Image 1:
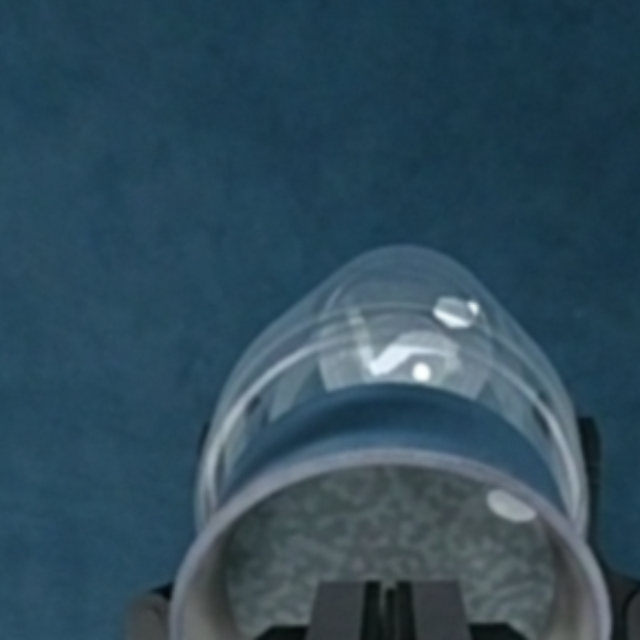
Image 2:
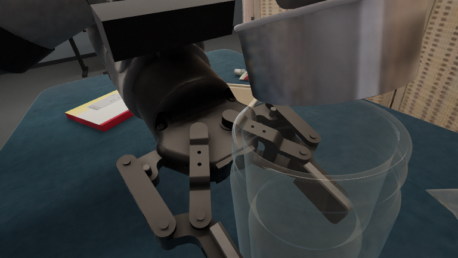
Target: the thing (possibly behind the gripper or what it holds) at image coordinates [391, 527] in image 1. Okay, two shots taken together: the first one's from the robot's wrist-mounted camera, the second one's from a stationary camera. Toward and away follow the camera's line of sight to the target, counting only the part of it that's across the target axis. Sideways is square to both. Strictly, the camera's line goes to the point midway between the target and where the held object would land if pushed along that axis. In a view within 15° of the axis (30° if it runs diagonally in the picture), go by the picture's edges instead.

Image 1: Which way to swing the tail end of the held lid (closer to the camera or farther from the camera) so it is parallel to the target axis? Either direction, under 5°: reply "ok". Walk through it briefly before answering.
If it were straight, the held lid would be seen about 21° from end-on
It's seen about 32° from end-on
Its tail end leans 32 - 21 = 11° farther from the camera, so its leading end points closer to the camera
So: closer
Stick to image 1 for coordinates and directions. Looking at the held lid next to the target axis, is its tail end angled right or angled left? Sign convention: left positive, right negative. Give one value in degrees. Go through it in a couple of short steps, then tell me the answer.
Leading end at (391, 553)
10 mm back along its center line: (390, 595)
If it were straight, that would be at (389, 582)
The difference has a component of 2.5 px right
At about 7.93 px/mm, that's 2.5 / 7.93 = 0.3 mm
Its tail end leans asin(0.3 / 10) = 2° that way, so its leading end points left
So: -2
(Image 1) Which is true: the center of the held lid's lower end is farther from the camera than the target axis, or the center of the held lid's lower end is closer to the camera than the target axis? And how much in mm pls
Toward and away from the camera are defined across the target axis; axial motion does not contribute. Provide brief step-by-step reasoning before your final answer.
Image 1: leading end at (391, 553), target at (391, 527)
Image 2: leading end at (323, 79), target at (312, 124)
Let g be the gap along the axis, d the offset away from image 1's camera, and s the offset to the right in image 1
s ≈ 0.2 mm
In image 1 it looks 3.4 mm out along the axis: 0.33 g + 0.94 d = 3.4
In image 2 it looks 14.7 mm out along the axis: 0.86 g + 0.33 d - 0.39 s = 14.7
Solving: g = 18.3 mm, d = -2.8 mm
So: 2.8 mm closer
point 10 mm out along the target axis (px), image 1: (389, 550)
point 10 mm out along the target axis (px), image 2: (315, 99)
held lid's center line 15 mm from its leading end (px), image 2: (320, 30)
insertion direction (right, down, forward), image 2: [0.11, 0.84, 0.53]
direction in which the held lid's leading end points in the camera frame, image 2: [0.23, 0.90, 0.38]
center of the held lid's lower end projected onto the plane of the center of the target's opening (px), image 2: (318, 127)
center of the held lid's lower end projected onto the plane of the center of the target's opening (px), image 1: (393, 509)
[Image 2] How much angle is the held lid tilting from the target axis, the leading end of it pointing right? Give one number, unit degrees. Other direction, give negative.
10
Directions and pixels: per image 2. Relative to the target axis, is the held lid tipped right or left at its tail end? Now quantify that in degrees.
10° left
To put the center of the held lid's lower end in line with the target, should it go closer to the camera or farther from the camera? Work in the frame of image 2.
farther
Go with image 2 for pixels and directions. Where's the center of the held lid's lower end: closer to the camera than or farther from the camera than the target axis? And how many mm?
2.0 mm closer
